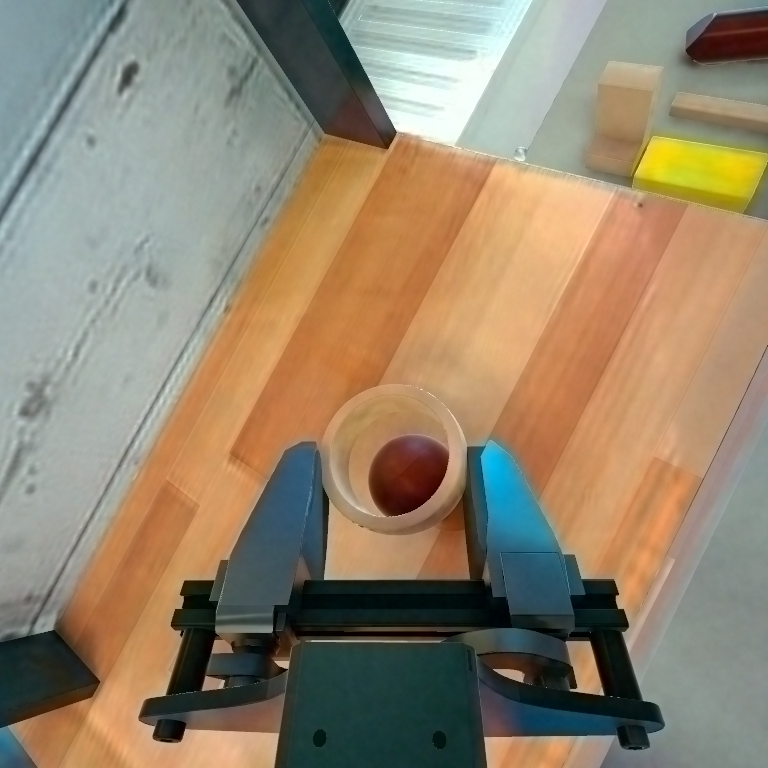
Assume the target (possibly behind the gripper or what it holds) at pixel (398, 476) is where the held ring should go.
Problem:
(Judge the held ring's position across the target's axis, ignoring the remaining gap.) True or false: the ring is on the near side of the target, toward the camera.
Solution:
True
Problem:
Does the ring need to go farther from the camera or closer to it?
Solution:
Farther from the camera, by 1.4 mm.
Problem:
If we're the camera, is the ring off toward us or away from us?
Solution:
toward us
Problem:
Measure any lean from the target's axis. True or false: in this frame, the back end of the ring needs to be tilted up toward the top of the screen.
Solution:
False
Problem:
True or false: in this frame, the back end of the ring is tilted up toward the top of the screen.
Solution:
True
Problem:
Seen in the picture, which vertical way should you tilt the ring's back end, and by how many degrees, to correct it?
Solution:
Down, 8°
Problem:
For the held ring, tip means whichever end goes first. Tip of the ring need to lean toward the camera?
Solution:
Yes
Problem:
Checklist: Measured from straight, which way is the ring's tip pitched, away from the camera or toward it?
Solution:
The tip is pitched 3° away from the camera.
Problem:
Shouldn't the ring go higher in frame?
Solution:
No
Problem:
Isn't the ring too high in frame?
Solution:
Yes
